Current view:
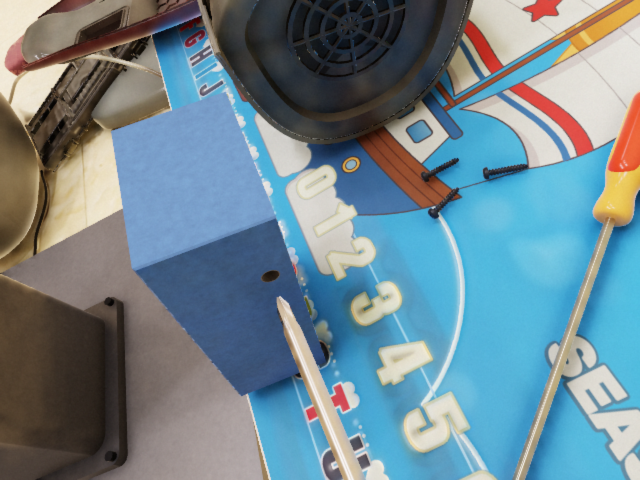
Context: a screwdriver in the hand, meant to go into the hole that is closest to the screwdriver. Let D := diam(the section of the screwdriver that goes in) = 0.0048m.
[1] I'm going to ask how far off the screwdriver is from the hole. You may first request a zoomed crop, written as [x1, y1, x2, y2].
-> [160, 210, 360, 410]
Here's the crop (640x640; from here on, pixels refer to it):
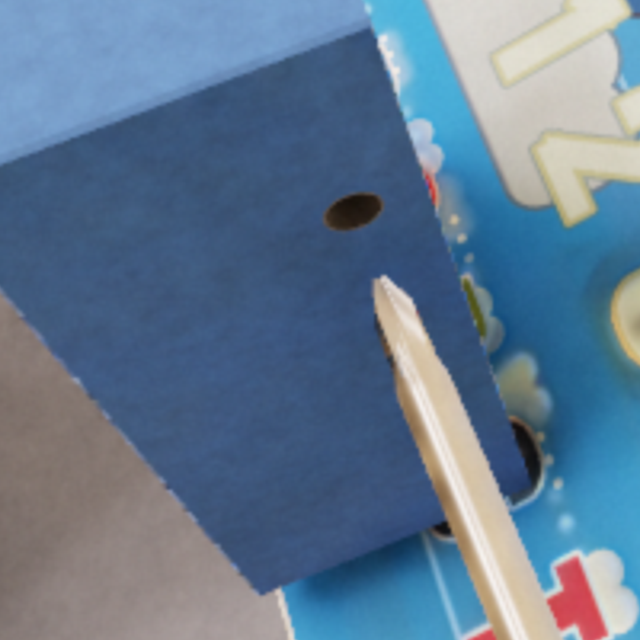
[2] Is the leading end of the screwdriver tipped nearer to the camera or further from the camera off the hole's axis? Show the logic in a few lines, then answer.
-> Leading end at (378, 279)
30 mm back along its center line: (512, 600)
If it were straight, that would be at (492, 597)
The difference has a component of 12.5 px further from the camera
At about 4.49 px/mm, that's 12.5 / 4.49 = 2.8 mm
Its tail end leans asin(2.8 / 30) = 5° that way, so its leading end points nearer to the camera
Answer: Nearer
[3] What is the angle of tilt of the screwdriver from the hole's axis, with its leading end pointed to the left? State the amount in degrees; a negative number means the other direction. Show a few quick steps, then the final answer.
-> Leading end at (378, 279)
30 mm back along its center line: (512, 600)
If it were straight, that would be at (492, 597)
The difference has a component of 17.9 px to the right
At about 13.06 px/mm, that's 17.9 / 13.06 = 1.4 mm
Its tail end leans asin(1.4 / 30) = 3° that way, so its leading end points to the left
Answer: 3
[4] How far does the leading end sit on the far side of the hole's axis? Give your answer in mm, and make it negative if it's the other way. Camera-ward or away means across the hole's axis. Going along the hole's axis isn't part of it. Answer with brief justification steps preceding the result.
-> Leading end at (378, 279), hole at (353, 212)
Gap along the axis ≈ 10.5 mm
Pushed straight in, it lands at (345, 186)
Its miss has a component of 26.6 px nearer to the camera
Scale that way ≈ 6.1 px/mm
Offset = 26.6 / 6.1 = 4.4 mm
Answer: -4.4
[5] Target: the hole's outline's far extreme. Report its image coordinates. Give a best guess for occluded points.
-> (358, 227)
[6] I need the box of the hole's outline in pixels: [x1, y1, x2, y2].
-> [325, 193, 381, 229]
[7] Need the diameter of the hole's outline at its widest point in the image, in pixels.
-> 59 px
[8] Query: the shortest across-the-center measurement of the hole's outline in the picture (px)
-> 32 px
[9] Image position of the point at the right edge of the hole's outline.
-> (381, 201)
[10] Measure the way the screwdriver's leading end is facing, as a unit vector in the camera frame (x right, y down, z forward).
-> [-0.39, -0.78, 0.50]
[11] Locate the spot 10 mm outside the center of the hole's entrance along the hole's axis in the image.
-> (384, 299)
